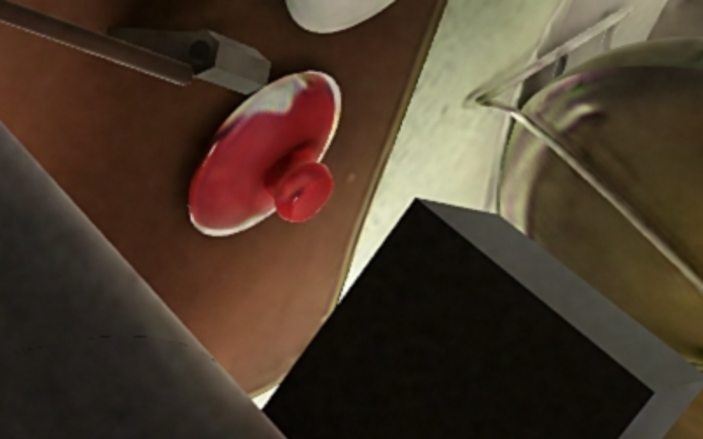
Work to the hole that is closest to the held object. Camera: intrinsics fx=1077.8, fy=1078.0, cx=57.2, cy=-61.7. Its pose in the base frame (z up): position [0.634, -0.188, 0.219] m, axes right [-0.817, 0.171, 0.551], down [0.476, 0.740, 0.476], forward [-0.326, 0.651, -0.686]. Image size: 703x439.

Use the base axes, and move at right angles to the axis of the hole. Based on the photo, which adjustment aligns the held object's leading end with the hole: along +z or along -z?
-z
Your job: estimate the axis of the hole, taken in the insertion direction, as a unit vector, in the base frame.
[-0.62, 0.78, 0.00]
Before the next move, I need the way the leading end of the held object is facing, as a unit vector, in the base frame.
[-0.63, 0.77, 0.05]
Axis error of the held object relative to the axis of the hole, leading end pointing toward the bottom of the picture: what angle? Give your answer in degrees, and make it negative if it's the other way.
0
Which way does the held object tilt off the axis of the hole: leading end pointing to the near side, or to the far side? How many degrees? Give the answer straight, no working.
Near side, 3°
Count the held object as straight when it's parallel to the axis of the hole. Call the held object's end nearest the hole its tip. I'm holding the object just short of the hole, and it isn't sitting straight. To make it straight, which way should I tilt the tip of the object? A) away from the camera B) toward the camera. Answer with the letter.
A
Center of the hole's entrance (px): (199, 52)
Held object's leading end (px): (188, 76)
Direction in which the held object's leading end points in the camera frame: [0.68, 0.30, 0.67]
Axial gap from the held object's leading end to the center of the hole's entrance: 0.0016 m
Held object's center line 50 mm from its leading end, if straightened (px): (82, 39)
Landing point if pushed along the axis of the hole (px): (191, 77)
